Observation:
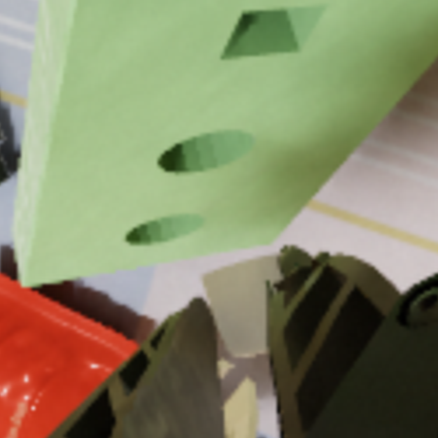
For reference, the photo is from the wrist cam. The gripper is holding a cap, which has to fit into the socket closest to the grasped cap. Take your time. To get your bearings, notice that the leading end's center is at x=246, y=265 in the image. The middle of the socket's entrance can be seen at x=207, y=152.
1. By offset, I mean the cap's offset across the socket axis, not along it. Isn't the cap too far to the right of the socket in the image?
Yes

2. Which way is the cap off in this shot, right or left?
It's off to the right.

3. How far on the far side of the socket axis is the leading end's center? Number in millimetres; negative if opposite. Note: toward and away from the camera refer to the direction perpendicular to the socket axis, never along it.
-2
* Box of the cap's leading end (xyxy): [200, 252, 291, 277]
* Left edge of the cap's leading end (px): x=200, y=277
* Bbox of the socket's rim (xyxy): [157, 130, 255, 173]
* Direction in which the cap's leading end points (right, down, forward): [-0.24, -0.93, 0.26]
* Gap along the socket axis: 21 mm
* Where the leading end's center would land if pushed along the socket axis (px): x=214, y=147
